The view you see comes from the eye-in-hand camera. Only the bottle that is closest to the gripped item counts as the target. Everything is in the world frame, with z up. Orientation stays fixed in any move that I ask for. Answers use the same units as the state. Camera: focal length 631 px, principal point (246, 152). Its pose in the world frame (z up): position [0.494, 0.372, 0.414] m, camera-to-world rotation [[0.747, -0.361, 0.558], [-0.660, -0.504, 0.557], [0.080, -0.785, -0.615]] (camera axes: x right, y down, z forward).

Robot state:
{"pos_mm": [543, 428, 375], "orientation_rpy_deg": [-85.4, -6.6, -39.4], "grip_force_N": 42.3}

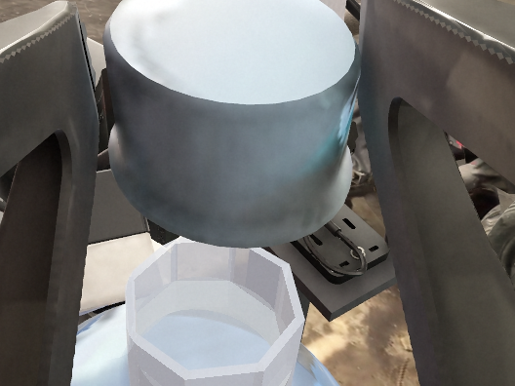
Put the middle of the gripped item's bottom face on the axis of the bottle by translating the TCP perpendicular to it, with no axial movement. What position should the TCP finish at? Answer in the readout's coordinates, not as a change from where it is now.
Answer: [537, 423, 375]
